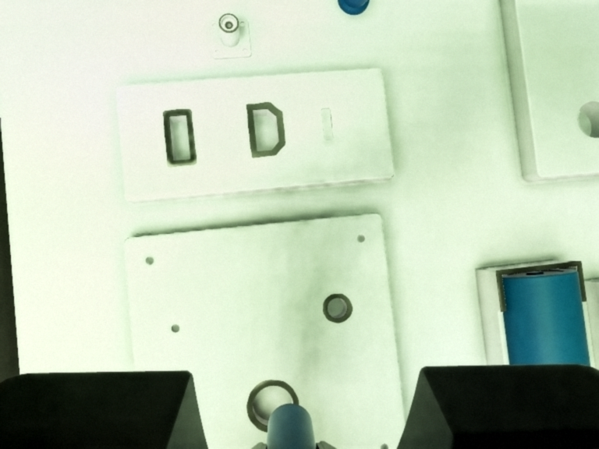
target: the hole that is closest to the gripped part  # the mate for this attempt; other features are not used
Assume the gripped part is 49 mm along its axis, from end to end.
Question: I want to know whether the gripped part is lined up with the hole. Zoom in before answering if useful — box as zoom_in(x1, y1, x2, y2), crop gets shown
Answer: zoom_in(230, 319, 360, 449)
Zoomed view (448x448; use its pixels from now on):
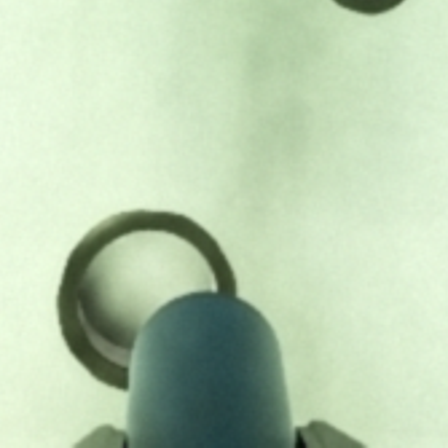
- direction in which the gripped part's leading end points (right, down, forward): [-0.03, 0.04, 1.00]
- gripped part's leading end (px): (206, 366)
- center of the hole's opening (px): (148, 301)
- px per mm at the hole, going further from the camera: 8.3

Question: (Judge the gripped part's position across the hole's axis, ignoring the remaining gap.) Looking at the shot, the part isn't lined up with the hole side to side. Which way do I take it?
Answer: Left
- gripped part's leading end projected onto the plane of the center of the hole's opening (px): (186, 284)
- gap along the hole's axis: 29.0 mm

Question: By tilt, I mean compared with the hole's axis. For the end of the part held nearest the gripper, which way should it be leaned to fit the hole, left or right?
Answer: right

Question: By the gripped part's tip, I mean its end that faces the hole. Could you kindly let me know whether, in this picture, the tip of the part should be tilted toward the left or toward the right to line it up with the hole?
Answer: The tip should be tilted toward the left.
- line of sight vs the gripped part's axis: 20.1 degrees

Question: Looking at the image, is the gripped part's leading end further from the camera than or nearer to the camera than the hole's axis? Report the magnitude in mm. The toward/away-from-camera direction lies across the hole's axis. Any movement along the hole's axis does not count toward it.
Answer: nearer, 0.9 mm

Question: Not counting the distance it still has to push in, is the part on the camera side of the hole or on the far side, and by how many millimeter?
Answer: On the camera side, 0.9 mm.
